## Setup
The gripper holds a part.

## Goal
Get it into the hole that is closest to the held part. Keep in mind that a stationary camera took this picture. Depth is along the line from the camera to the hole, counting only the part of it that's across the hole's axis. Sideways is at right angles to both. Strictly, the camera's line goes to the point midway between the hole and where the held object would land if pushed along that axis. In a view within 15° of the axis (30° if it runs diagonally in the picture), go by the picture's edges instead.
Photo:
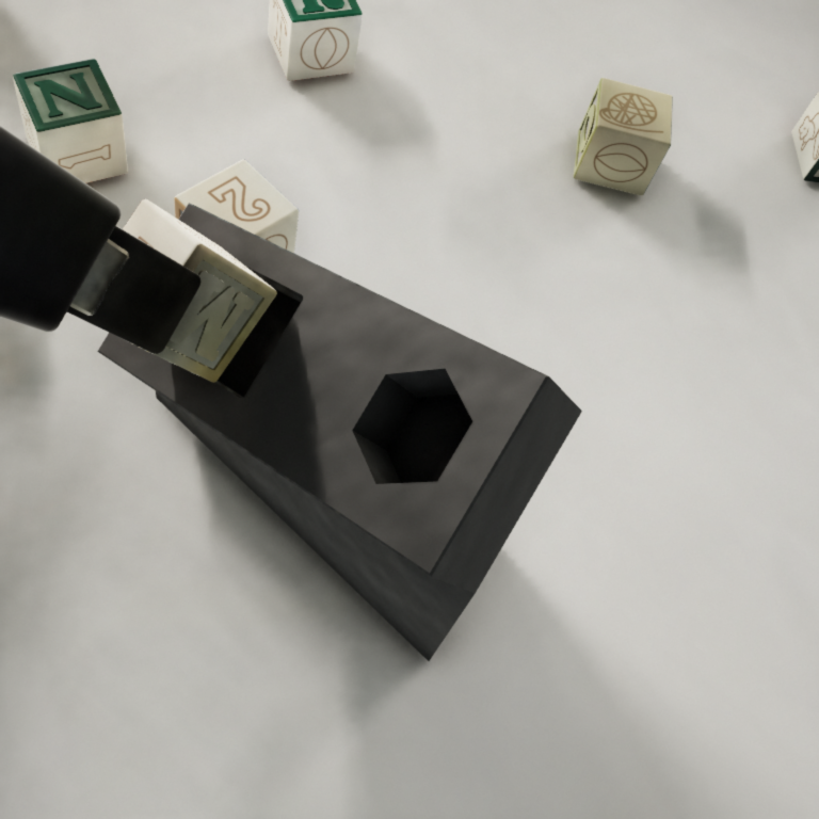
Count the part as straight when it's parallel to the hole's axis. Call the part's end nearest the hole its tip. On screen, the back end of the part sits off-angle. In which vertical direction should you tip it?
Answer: Up

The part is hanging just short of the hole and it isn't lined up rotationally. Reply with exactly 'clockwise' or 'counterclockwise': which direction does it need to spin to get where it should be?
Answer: counterclockwise

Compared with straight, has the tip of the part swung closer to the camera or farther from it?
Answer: closer

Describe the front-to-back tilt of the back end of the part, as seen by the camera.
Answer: Leaning away from the camera

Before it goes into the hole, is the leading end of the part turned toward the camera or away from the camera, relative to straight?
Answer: toward

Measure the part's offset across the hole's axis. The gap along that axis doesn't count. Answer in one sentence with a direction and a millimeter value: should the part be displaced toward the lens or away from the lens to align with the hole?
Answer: It should be displaced 4.1 mm toward the lens.

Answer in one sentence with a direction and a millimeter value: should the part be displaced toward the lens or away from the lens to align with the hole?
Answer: It should be displaced 4.1 mm toward the lens.

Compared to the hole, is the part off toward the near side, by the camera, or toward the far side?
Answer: Toward the far side, 4.1 mm.

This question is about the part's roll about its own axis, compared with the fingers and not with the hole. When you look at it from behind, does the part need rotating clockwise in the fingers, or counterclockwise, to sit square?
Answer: counterclockwise

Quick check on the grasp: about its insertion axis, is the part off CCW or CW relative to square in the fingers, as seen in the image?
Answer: CW
